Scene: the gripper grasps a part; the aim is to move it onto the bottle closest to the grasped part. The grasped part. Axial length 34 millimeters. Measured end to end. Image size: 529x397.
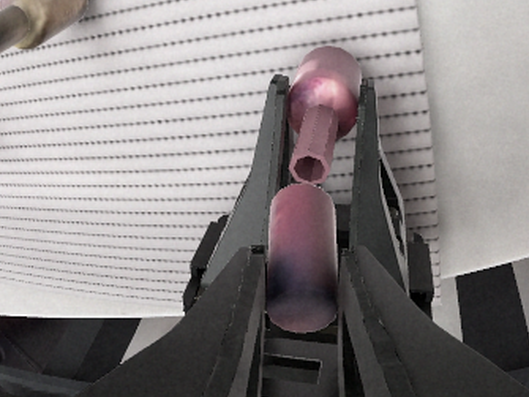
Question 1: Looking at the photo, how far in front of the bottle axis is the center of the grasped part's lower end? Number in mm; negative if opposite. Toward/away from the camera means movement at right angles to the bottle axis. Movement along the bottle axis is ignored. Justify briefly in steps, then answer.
Leading end at (302, 208), bottle at (309, 169)
Gap along the axis ≈ 23.5 mm
Pushed straight on, it lands at (313, 156)
Its miss has a component of 13.7 px toward the viewer
Scale that way ≈ 2.79 px/mm
Offset = 13.7 / 2.79 = 4.9 mm
=> 4.9
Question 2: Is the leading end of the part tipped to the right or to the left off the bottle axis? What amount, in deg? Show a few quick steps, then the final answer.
Leading end at (302, 208)
30 mm back along its center line: (302, 299)
If it were straight, that would be at (281, 301)
The difference has a component of 19.9 px to the right
At about 5.01 px/mm, that's 19.9 / 5.01 = 4.0 mm
Its back end leans asin(4.0 / 30) = 8° that way, so its leading end points to the left
=> left, 8°
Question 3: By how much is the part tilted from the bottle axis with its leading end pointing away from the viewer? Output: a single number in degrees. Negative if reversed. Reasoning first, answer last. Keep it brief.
Leading end at (302, 208)
30 mm back along its center line: (302, 299)
If it were straight, that would be at (281, 301)
The difference has a component of 4.7 px toward the viewer
At about 2.99 px/mm, that's 4.7 / 2.99 = 1.6 mm
Its back end leans asin(1.6 / 30) = 3° that way, so its leading end points away from the viewer
=> 3
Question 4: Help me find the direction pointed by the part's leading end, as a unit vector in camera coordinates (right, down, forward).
[0.01, -0.39, 0.92]
